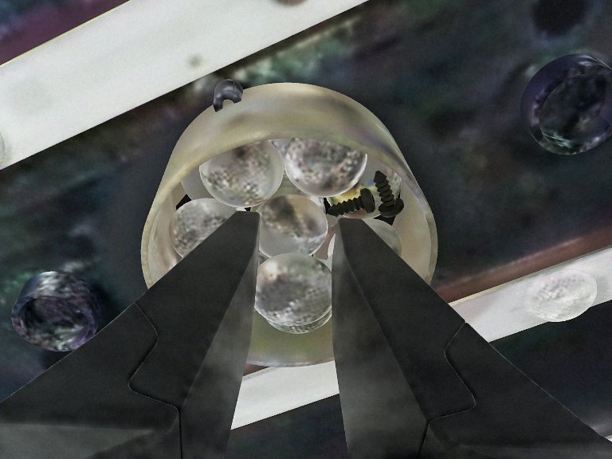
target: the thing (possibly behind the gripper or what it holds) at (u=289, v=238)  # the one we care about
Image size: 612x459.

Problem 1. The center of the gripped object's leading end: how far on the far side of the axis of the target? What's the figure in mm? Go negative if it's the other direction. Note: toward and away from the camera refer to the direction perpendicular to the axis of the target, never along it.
0
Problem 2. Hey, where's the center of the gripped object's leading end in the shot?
(293, 287)
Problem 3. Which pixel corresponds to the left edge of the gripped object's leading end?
(249, 288)
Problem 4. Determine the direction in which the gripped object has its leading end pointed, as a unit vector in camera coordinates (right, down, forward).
[-0.01, -0.56, 0.83]
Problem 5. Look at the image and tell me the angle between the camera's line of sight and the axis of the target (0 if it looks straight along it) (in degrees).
36°
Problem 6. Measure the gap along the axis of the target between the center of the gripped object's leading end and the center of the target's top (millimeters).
14 mm
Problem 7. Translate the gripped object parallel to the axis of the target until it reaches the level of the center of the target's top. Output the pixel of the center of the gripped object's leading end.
(290, 240)
